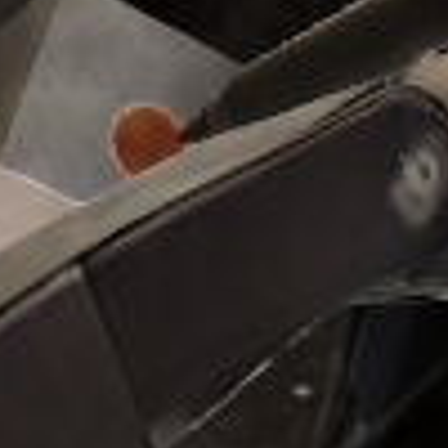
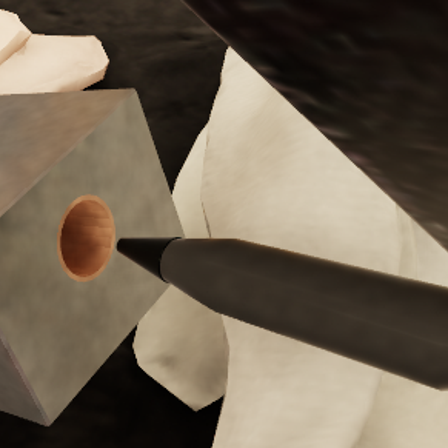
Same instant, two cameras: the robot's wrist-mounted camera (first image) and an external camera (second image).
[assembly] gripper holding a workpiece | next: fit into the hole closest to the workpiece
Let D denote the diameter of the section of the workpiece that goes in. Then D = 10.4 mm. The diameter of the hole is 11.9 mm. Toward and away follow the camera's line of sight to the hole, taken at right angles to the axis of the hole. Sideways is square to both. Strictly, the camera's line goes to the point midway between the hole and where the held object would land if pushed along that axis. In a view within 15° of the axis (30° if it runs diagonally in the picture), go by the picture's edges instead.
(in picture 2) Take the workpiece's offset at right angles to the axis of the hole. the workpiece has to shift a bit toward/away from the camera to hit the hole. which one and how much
away, 2 mm
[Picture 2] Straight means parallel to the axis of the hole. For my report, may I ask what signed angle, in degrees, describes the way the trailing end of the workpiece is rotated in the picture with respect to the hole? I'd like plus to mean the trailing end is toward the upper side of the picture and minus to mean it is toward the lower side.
-7°
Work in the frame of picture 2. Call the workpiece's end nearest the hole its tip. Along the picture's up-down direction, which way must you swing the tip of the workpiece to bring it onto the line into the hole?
Downward
